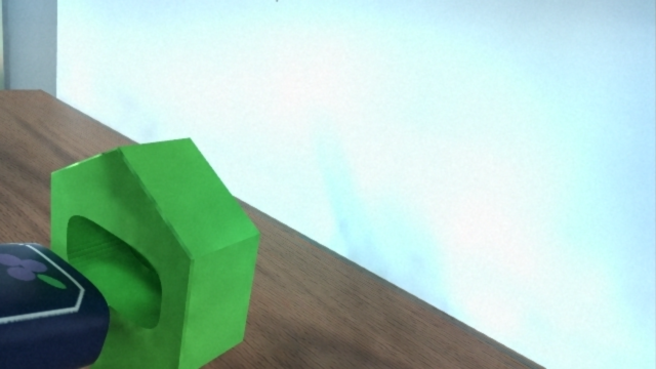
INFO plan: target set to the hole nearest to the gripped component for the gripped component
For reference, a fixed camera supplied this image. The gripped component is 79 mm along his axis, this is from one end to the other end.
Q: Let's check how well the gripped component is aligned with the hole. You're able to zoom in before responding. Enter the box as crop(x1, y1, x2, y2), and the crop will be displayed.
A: crop(0, 119, 250, 369)
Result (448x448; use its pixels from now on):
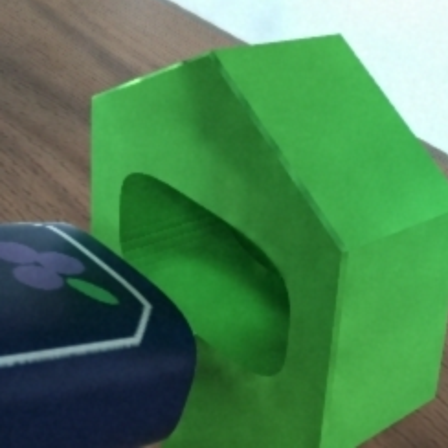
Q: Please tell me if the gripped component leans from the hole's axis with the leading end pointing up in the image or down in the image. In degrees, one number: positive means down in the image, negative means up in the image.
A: 12
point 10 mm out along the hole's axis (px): (132, 293)
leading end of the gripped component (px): (107, 325)
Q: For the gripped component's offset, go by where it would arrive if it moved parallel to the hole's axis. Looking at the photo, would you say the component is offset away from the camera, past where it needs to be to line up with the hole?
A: Yes
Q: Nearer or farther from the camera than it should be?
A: farther
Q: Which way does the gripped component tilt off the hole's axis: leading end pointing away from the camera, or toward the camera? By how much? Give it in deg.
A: away, 9°
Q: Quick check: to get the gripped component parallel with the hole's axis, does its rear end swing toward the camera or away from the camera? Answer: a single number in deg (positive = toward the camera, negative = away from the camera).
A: -9
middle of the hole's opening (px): (197, 270)
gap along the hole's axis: 11.8 mm
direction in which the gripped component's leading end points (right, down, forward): [0.49, 0.08, 0.87]
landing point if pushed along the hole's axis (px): (183, 297)
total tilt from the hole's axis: 16°
